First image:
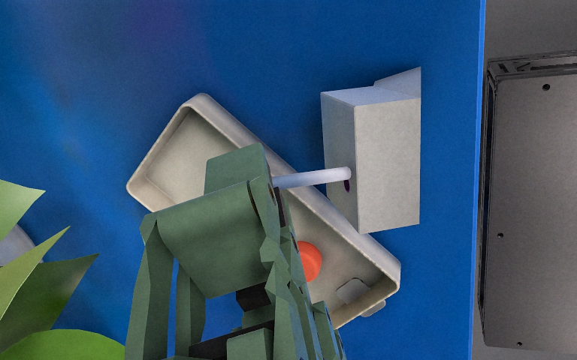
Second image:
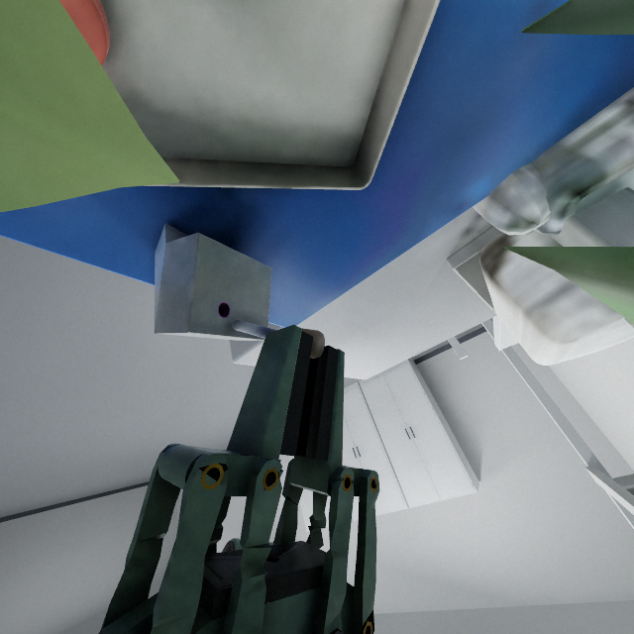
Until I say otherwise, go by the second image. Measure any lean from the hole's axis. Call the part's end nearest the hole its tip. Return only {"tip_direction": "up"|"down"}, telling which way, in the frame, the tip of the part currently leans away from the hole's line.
{"tip_direction": "up"}
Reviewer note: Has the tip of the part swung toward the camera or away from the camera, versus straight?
The tip has swung 3° toward the camera.
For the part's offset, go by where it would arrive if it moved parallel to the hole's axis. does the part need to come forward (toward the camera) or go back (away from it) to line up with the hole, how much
forward, 6.3 mm
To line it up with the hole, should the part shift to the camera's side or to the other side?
the camera's side
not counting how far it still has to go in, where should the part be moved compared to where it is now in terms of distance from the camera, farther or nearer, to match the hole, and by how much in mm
nearer, 6.3 mm
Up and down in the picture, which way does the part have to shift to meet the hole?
Up
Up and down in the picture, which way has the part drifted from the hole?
Down
